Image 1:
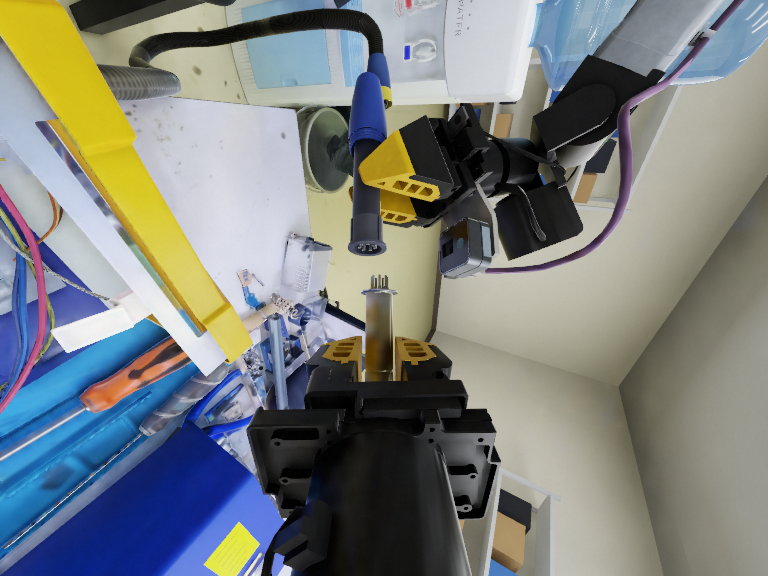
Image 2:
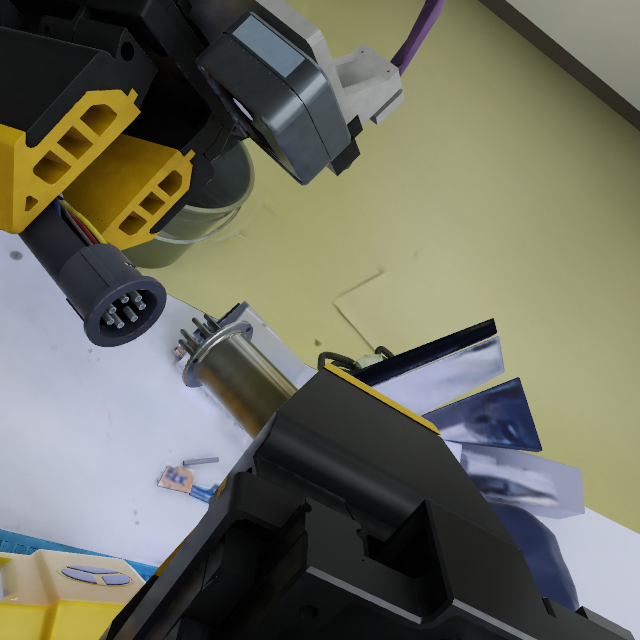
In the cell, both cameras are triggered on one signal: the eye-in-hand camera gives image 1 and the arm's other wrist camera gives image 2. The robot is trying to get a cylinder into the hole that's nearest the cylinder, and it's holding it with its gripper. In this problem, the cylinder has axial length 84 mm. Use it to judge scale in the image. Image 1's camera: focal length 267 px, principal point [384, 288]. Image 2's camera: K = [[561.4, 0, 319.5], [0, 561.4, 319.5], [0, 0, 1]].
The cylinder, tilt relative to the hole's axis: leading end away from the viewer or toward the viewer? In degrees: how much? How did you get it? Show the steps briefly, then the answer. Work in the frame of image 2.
If it were straight, the cylinder would be seen about 60° from end-on
It's seen about 63° from end-on
Its tail end leans 63 - 60 = 3° away from the viewer, so its leading end points toward the viewer
So: Toward, 3 degrees
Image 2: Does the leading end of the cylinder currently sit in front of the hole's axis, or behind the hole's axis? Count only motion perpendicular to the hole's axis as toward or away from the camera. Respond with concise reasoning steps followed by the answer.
Image 2: leading end at [193, 328], hole at [128, 314]
Image 1: leading end at [379, 276], hole at [367, 249]
Let g be the gap along the axis, d the offset away from image 2's camera, and s the offset to the right in image 2
s ≈ 13.2 mm
In image 2 it looks 16.4 mm out along the axis: 0.82 g + 0.57 d - 0.02 s = 16.4
In image 1 it looks 9.7 mm across the axis (right is positive): -0.54 d + 0.84 s = 9.7
Solving: g = 18.5 mm, d = 2.6 mm
So: Behind
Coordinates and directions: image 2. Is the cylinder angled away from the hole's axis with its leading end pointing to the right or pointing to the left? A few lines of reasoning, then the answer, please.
Leading end at [193, 328]
30 mm back along its center line: [252, 389]
If it were straight, that would be at [249, 390]
The difference has a component of 3.1 px to the right
At about 3.19 px/mm, that's 3.1 / 3.19 = 1.0 mm
Its tail end leans asin(1.0 / 30) = 2° that way, so its leading end points to the left
So: Left
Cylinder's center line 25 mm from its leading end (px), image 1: [379, 307]
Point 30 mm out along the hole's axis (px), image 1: [367, 287]
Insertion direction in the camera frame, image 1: [-0.01, -0.97, 0.24]
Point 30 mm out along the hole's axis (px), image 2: [179, 375]
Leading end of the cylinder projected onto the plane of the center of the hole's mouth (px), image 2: [162, 293]
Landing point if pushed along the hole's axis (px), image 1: [379, 254]
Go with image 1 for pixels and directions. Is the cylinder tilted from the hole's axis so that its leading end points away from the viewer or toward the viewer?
Toward
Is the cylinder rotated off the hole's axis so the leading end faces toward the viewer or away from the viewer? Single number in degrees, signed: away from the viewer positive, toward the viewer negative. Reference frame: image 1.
-4
